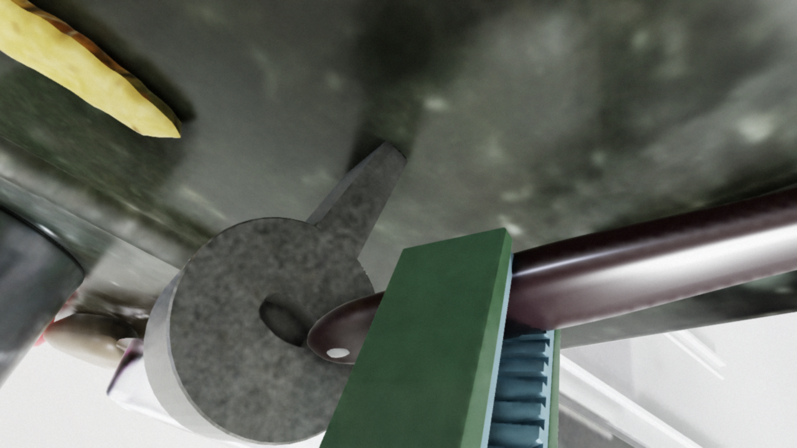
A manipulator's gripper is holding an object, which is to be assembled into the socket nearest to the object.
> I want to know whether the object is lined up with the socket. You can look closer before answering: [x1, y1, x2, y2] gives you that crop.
[210, 220, 410, 420]
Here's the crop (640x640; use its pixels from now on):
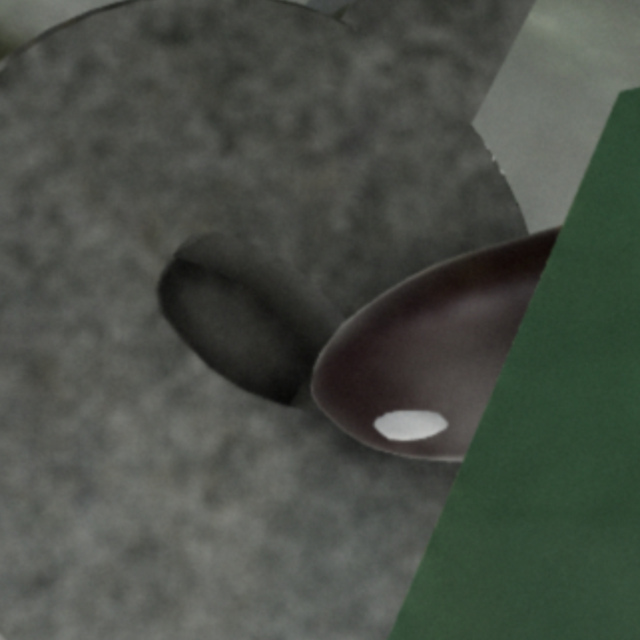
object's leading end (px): (337, 401)
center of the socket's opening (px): (260, 320)
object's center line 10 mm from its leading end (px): (429, 378)
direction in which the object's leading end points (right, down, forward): [-0.82, 0.32, 0.48]
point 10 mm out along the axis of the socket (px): (312, 298)
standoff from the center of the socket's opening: 4.5 mm
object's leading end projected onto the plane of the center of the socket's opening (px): (313, 408)
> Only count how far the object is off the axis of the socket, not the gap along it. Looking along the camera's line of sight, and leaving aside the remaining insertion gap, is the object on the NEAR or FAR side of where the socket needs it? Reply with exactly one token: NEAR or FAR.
FAR
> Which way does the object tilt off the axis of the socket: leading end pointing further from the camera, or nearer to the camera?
nearer
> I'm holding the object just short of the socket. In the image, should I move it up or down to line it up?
up
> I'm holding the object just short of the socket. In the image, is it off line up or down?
down
